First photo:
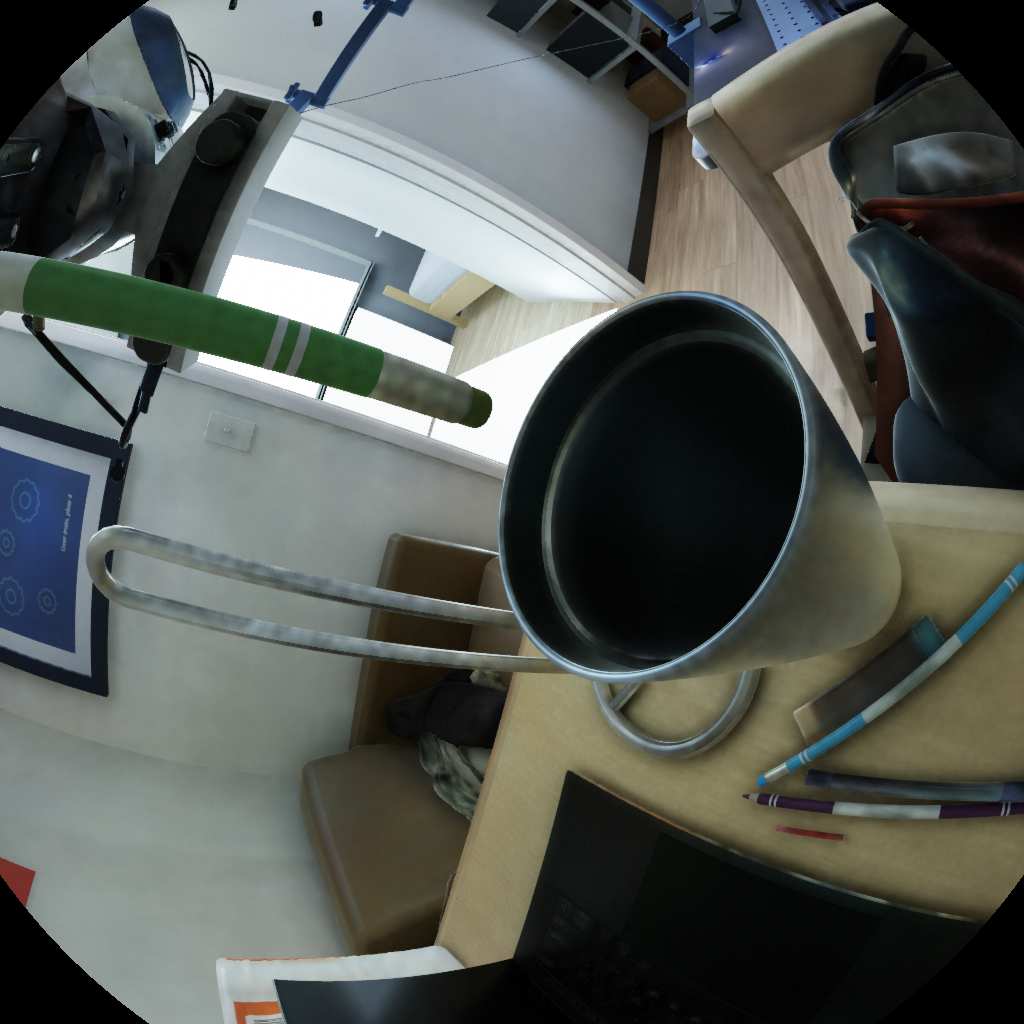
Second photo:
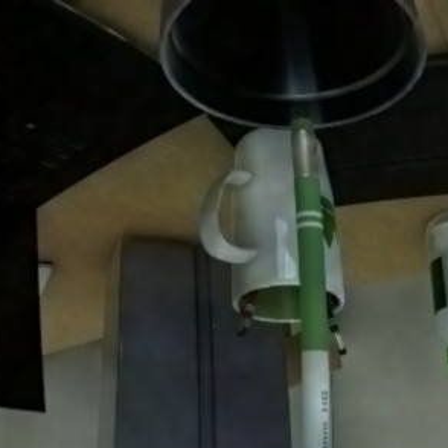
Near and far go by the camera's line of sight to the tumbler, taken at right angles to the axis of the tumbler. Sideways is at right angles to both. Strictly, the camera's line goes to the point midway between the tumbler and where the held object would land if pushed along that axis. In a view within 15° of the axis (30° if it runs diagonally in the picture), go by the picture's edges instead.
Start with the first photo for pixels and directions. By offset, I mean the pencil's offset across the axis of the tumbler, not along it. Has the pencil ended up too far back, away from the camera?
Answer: Yes
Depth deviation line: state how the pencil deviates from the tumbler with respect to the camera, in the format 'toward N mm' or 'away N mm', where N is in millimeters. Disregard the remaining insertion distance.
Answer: away 1.5 mm
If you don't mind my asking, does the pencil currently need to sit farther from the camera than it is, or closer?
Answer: closer
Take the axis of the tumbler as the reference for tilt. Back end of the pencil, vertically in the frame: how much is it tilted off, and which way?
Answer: 2°, down
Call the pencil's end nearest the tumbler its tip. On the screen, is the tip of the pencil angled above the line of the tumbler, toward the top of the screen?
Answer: Yes
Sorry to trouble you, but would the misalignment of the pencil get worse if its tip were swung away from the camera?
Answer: Yes
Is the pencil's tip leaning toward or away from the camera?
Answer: It's leaning away from the camera.
